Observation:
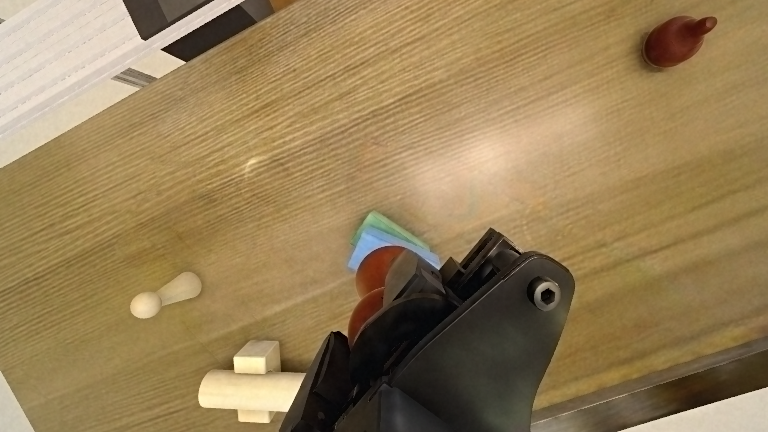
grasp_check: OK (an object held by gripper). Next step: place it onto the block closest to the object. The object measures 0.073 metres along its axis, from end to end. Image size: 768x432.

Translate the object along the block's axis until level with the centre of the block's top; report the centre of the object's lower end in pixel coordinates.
(398, 257)
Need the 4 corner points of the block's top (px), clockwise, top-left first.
(361, 230), (441, 265), (424, 302), (345, 267)
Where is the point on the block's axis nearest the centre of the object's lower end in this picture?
(386, 293)
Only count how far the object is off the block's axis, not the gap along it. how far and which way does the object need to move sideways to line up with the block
2.0 mm left
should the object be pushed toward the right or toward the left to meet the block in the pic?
toward the left
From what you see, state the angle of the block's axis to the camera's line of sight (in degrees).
16.0
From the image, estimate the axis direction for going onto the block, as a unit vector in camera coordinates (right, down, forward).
[0.10, -0.12, 0.99]
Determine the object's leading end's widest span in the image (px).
75
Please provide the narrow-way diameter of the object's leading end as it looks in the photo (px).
72
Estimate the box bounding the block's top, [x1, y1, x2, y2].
[345, 230, 441, 302]
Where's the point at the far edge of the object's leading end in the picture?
(384, 315)
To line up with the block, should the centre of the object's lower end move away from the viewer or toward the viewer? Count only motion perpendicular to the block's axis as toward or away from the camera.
Away
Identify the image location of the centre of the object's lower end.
(392, 281)
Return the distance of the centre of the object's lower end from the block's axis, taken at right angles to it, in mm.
7.5
